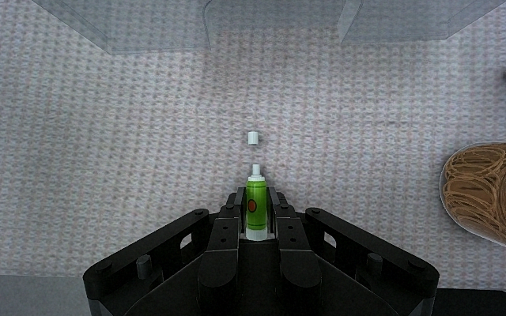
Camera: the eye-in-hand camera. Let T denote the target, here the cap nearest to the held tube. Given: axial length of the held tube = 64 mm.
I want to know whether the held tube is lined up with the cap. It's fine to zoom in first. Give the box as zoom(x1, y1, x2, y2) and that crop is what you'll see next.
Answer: zoom(210, 120, 310, 220)
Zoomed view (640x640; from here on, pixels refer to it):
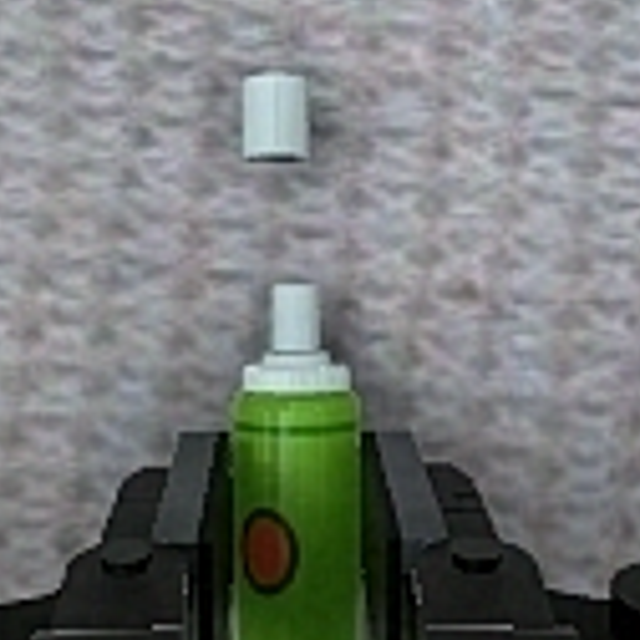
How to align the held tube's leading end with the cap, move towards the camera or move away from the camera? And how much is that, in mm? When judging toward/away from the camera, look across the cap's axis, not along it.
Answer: Hard to tell from this view: somewhere between 17.0 mm towards and 10.0 mm away. I'd look again from closer, or from another side.
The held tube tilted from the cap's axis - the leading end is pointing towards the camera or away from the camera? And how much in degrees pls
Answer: 0 deg
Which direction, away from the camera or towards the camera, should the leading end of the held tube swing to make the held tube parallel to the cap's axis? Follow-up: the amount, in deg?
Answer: 0 deg
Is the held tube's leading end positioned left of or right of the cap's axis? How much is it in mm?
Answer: 2.6 mm right
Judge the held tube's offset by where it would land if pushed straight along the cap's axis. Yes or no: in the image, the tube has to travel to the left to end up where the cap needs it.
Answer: Yes
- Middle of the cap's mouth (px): (275, 157)
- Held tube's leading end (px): (295, 285)
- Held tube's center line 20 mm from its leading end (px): (296, 430)
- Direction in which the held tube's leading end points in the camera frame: [-0.01, -1.00, 0.04]
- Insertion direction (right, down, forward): [-0.01, -1.00, 0.04]
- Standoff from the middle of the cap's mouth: 18.1 mm
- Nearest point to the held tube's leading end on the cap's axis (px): (276, 285)
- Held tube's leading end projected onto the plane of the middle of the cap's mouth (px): (293, 156)
